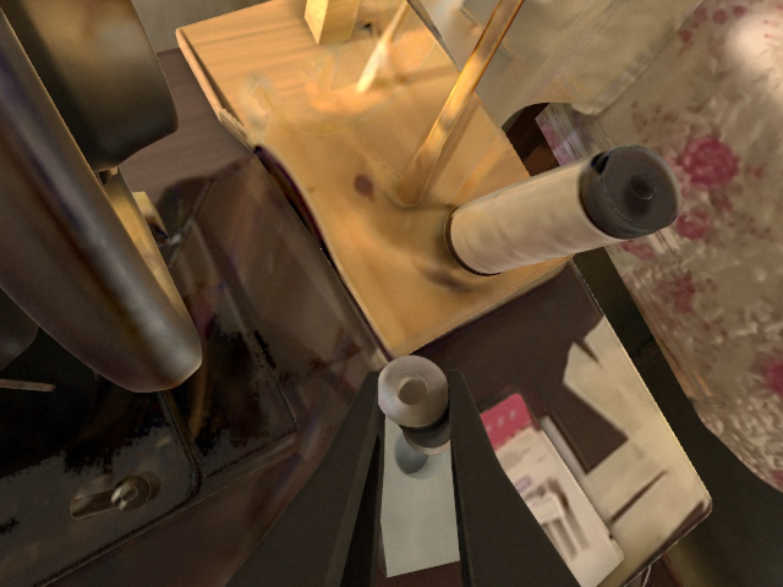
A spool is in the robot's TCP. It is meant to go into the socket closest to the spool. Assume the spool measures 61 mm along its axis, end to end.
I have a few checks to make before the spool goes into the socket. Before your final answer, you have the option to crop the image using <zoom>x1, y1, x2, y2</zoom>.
<zoom>320, 257, 650, 587</zoom>
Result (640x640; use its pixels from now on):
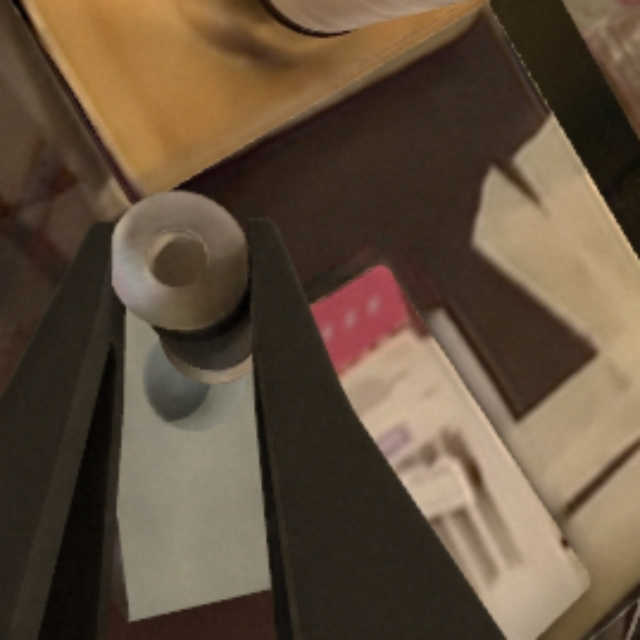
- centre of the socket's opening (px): [195, 376]
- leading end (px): [214, 330]
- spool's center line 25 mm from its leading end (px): [201, 308]
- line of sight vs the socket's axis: 17 deg
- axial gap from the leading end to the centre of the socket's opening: 35.3 mm
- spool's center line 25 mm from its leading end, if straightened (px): [261, 327]
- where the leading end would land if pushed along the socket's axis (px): [166, 333]
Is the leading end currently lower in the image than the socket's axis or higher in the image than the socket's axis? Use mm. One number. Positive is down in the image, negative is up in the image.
-9.0
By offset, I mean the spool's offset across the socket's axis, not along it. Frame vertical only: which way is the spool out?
Toward the top
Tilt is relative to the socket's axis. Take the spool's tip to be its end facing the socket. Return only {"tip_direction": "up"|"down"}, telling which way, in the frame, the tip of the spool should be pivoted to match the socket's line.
{"tip_direction": "up"}
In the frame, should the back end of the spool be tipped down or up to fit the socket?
down
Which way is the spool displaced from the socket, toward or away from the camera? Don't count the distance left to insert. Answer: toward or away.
toward
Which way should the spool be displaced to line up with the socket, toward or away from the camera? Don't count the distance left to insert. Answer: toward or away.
away
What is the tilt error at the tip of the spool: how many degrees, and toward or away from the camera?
23° away from the camera
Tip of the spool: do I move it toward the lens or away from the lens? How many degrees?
Toward the lens, 23°
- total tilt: 23 deg
